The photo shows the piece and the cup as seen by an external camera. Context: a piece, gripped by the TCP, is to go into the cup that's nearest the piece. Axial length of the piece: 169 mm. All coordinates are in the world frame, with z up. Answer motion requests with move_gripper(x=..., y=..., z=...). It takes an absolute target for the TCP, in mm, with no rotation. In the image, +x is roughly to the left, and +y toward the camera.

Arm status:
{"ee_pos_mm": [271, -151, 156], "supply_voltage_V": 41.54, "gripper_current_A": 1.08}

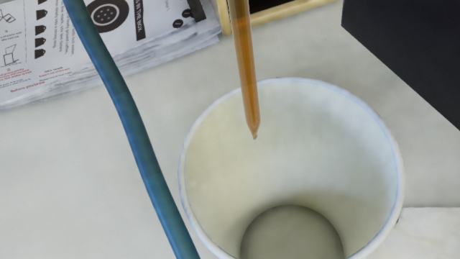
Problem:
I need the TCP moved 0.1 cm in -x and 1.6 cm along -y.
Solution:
move_gripper(x=270, y=-167, z=156)
